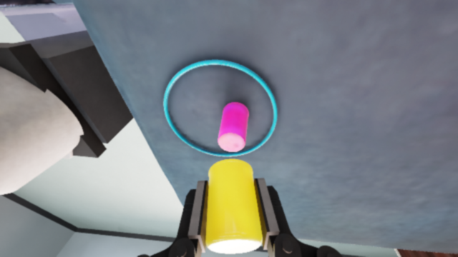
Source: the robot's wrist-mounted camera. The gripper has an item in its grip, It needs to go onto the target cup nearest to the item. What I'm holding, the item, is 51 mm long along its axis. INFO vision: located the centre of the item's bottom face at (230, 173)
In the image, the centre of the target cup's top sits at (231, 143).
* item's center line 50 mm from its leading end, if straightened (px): (222, 243)
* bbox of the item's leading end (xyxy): [208, 158, 252, 184]
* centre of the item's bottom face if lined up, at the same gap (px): (227, 171)
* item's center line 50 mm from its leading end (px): (234, 244)
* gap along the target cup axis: 33 mm
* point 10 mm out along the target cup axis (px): (230, 150)
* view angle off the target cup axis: 45°

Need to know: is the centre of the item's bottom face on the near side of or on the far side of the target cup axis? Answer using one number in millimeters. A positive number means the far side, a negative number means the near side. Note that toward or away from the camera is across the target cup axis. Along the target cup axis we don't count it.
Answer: 2
